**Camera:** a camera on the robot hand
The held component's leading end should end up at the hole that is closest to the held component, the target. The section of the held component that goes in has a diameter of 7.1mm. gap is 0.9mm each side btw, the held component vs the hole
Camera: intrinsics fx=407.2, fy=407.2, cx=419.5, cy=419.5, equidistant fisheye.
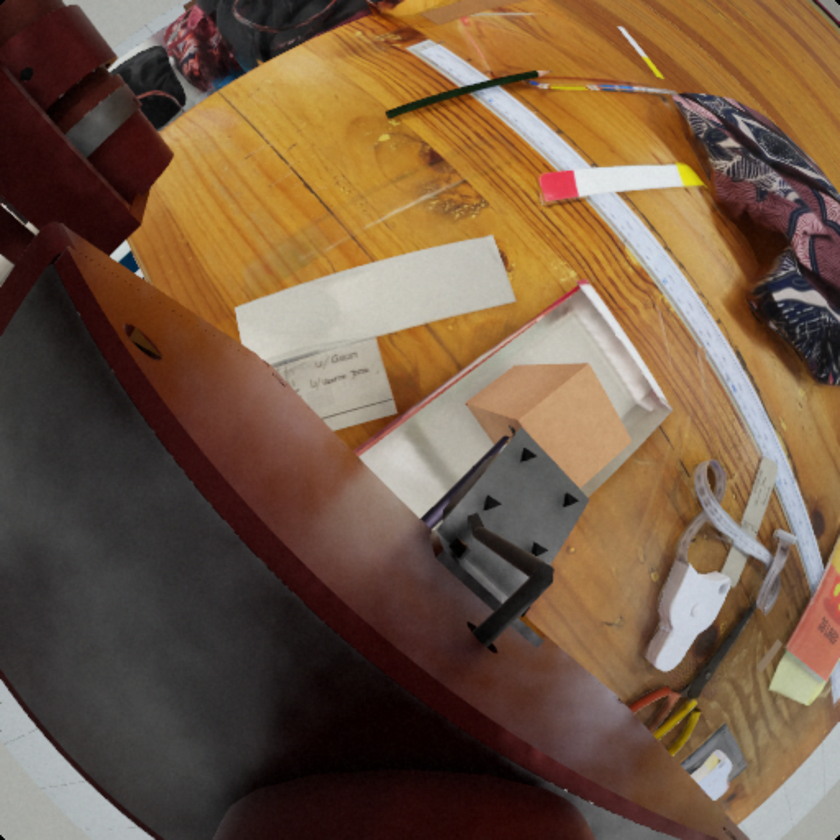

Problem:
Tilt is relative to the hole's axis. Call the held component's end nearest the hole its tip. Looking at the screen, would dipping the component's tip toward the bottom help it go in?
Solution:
Yes
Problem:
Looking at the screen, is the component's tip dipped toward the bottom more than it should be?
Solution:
No
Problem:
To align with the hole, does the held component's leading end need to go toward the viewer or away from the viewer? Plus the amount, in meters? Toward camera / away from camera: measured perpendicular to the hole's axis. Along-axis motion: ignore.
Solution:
Hard to tell from this view: somewhere between 0.0100 m toward and 0.0060 m away. A closer look or another angle would help.
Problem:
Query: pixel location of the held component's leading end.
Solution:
[510, 439]
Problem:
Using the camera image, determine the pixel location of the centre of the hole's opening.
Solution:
[516, 435]
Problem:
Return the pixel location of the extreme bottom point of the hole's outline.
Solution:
[522, 443]
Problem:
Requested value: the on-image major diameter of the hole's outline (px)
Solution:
20 px
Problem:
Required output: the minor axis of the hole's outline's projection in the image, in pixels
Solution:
4 px
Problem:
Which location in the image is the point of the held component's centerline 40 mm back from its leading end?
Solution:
[446, 504]
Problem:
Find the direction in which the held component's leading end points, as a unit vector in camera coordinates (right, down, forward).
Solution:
[0.71, -0.70, 0.05]
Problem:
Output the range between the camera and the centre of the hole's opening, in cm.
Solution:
17.9 cm
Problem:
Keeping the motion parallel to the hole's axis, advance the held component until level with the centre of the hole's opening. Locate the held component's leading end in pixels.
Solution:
[515, 435]
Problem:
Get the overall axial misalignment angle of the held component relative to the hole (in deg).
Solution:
8 deg
